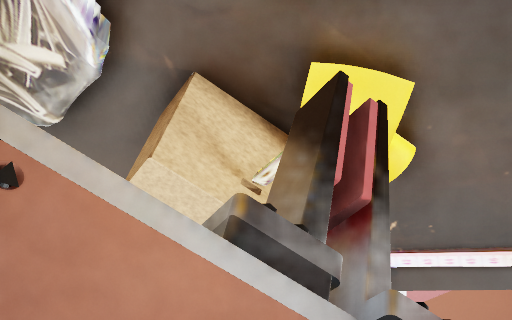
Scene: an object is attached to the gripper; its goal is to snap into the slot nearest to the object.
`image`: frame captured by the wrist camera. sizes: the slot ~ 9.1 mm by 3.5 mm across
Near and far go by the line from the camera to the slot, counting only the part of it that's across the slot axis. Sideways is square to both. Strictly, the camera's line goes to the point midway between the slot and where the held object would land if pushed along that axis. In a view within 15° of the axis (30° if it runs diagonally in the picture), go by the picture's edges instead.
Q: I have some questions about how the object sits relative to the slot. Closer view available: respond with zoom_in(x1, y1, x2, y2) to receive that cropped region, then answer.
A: zoom_in(210, 110, 310, 210)
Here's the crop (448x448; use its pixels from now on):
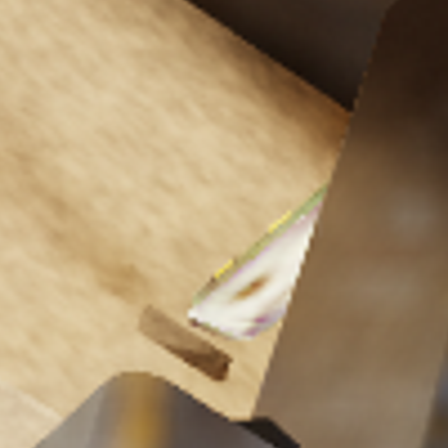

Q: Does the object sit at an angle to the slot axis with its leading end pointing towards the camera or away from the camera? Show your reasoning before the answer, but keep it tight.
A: If it were straight, the object would be seen about 48° from end-on
It's seen about 43° from end-on
Its back end leans 48 - 43 = 5° towards the camera, so its leading end points away from the camera
Answer: Away

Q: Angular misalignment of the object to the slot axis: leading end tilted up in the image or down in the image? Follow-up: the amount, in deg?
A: 2 deg up

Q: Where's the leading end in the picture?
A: (211, 329)

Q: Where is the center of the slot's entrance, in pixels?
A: (184, 344)

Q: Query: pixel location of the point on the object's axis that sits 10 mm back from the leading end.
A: (277, 275)

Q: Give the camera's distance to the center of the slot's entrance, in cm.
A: 21.3 cm

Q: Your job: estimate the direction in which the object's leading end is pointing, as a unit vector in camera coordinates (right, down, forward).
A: [-0.53, 0.46, 0.71]

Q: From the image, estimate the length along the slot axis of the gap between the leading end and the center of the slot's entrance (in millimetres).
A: 3.2

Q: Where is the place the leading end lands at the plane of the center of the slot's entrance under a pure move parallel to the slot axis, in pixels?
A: (190, 348)

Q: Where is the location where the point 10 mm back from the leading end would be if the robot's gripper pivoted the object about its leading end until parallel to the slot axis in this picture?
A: (279, 267)
